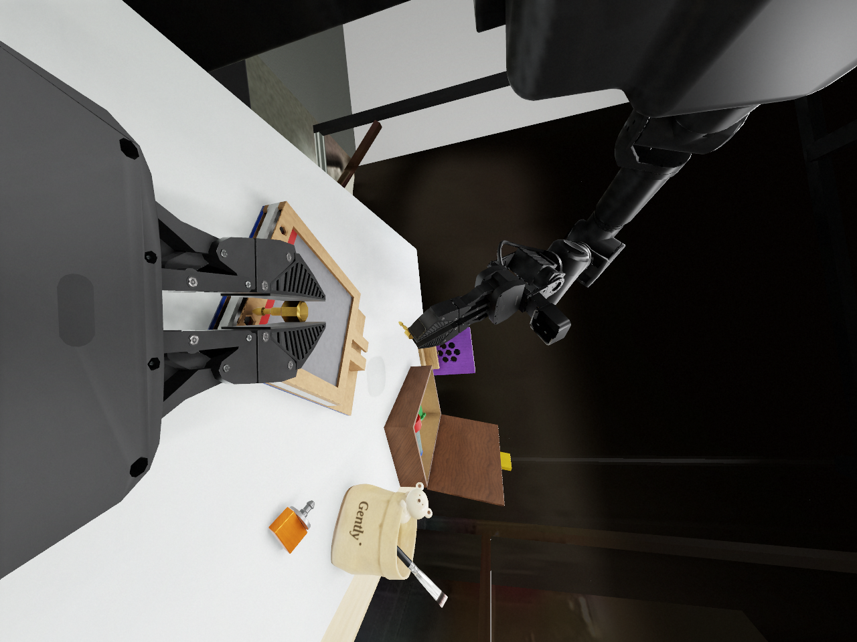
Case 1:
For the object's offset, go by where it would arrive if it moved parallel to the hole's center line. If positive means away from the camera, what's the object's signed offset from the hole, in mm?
+3 mm

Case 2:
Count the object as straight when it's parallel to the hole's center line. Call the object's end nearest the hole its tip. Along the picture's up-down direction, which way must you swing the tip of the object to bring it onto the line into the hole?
Downward

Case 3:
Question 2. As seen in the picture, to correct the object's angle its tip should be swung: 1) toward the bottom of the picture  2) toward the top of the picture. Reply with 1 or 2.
1

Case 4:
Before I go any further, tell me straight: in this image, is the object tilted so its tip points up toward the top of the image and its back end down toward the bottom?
Yes

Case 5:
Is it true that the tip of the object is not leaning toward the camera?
No

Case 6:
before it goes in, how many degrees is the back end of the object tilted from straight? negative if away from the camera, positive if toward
-10.1°

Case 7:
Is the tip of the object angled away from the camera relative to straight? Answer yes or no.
no

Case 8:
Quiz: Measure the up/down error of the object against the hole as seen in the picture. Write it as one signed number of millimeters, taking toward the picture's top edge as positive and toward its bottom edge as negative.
+7 mm

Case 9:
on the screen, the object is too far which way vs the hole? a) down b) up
b

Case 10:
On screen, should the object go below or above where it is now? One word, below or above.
below
